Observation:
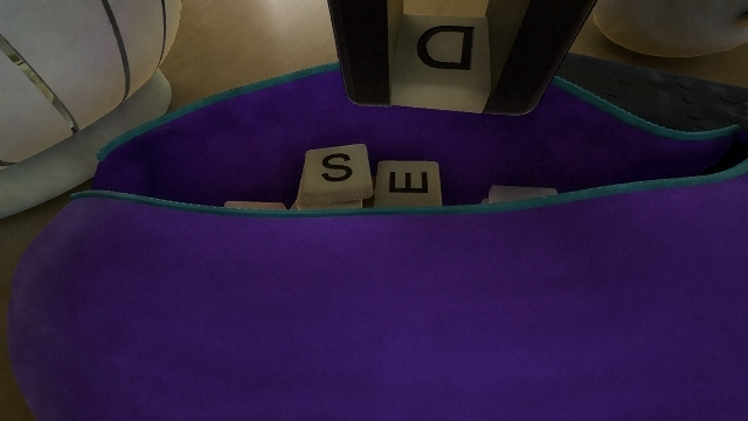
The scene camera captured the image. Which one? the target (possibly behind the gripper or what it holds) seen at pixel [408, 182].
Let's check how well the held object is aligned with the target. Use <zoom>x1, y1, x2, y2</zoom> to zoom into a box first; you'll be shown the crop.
<zoom>300, 30, 580, 310</zoom>
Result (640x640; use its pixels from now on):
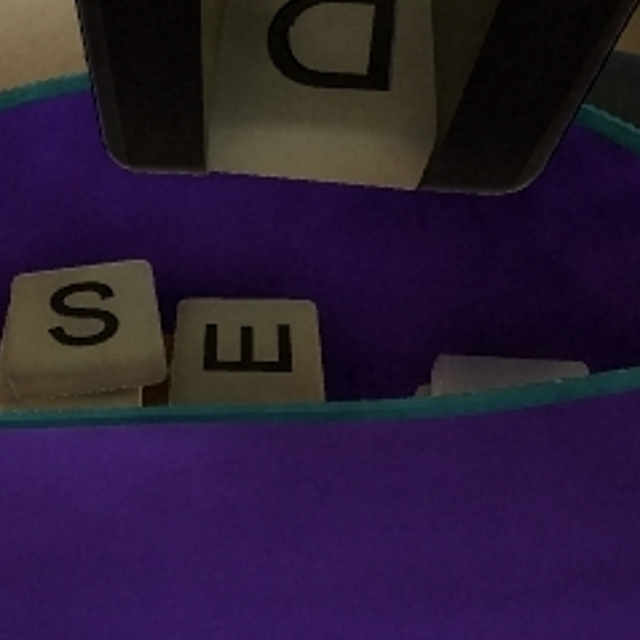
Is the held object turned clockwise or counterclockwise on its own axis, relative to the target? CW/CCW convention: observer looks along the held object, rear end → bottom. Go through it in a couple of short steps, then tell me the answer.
Across its bottom, its midline runs from (201, 87) to (443, 104)
Matched to the target, that would run from (199, 99) to (442, 92)
So it's rolled about 9° clockwise
=> clockwise
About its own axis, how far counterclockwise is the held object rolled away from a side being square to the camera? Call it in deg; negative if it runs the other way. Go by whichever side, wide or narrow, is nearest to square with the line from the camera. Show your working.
Across its bottom, its midline runs from (201, 87) to (443, 104)
Square to the camera, that would run from (201, 87) to (443, 104)
So it's rolled about 0°
=> 0
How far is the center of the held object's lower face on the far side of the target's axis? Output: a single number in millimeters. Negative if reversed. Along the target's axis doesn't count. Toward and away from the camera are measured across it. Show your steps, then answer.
Bottom at (319, 95), target at (246, 347)
Gap along the axis ≈ 34.0 mm
Pushed straight on, it lands at (280, 370)
Its miss has a component of 20.0 px to the near side
Scale that way ≈ 6.08 px/mm
Offset = 20.0 / 6.08 = 3.3 mm
=> -3.3
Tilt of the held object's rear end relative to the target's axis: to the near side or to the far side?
near side
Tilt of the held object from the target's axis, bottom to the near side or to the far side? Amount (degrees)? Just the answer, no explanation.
10° to the far side
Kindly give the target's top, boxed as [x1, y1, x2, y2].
[167, 294, 328, 409]
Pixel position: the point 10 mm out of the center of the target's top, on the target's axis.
(250, 289)
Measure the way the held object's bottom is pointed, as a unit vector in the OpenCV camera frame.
[0.08, 0.43, 0.90]
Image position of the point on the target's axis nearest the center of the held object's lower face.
(265, 73)
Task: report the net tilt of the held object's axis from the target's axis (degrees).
10
